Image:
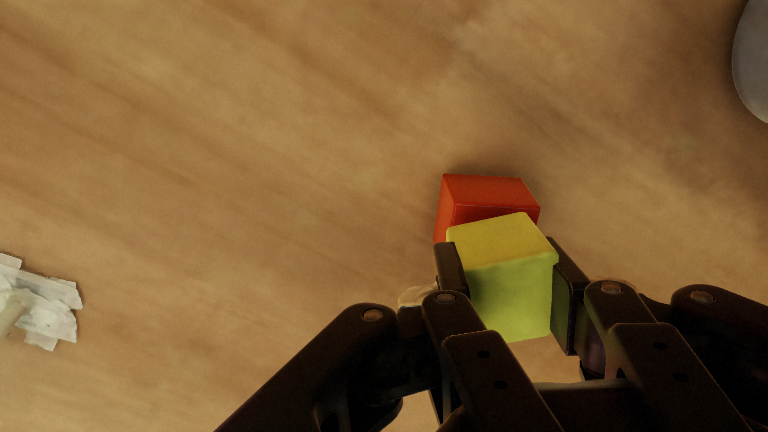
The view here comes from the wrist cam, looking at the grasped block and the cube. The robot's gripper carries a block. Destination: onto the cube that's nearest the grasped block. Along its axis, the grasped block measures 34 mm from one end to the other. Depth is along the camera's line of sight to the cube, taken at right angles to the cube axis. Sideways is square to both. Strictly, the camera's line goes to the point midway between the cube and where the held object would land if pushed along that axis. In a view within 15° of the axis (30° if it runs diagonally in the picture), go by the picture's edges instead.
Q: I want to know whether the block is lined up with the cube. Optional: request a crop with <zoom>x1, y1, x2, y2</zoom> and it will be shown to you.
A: <zoom>330, 160, 570, 400</zoom>
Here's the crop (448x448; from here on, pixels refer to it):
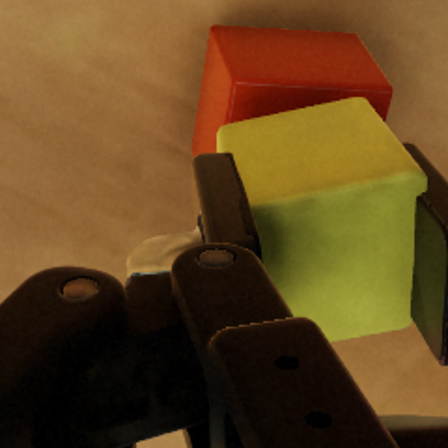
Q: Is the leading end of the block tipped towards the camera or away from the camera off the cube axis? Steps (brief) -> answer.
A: If it were straight, the block would be seen about 35° from end-on
It's seen about 28° from end-on
Its rear end leans 35 - 28 = 7° towards the camera, so its leading end points away from the camera
So: Away
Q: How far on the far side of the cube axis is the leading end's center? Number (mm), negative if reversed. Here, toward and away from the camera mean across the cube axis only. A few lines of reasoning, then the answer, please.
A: Leading end at (289, 177), cube at (300, 155)
Gap along the axis ≈ 9.6 mm
Pushed straight on, it lands at (278, 152)
Its miss has a component of 11.7 px towards the camera
Scale that way ≈ 4.15 px/mm
Offset = 11.7 / 4.15 = 2.8 mm
So: -2.8
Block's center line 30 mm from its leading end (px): (325, 256)
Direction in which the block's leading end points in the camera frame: [0.00, -0.35, 0.94]
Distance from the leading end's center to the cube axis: 4.6 mm
